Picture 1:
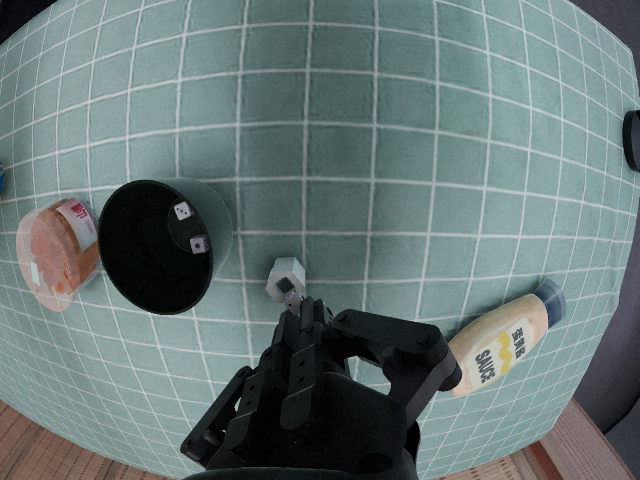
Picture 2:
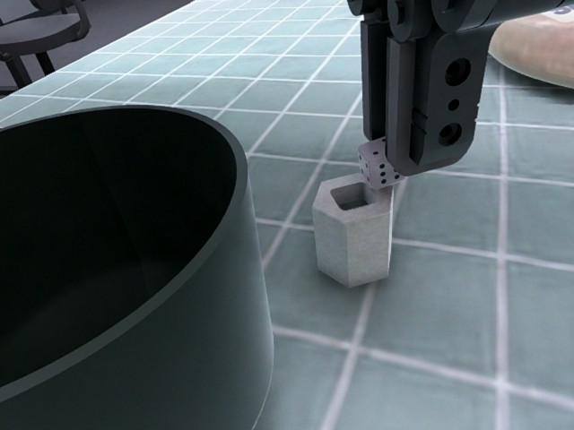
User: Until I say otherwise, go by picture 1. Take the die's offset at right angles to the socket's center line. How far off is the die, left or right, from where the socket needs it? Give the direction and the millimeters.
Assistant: 9 mm right
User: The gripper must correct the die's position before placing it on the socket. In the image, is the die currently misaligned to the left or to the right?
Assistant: To the right
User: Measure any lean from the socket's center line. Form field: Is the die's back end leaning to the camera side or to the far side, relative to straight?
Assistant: The back end leans 5° to the camera side.
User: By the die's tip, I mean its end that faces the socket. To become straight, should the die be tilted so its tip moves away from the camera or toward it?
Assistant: It should be tilted so its tip moves toward the camera.
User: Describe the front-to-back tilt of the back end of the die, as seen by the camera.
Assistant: Leaning toward the camera
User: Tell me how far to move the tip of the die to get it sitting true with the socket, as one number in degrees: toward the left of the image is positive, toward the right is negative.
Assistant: 4°
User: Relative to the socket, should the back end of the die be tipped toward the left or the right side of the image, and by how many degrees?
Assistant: Toward the right side, 4 degrees
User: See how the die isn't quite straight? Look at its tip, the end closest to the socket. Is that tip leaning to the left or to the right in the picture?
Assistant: Right
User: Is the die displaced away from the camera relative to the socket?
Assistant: Yes
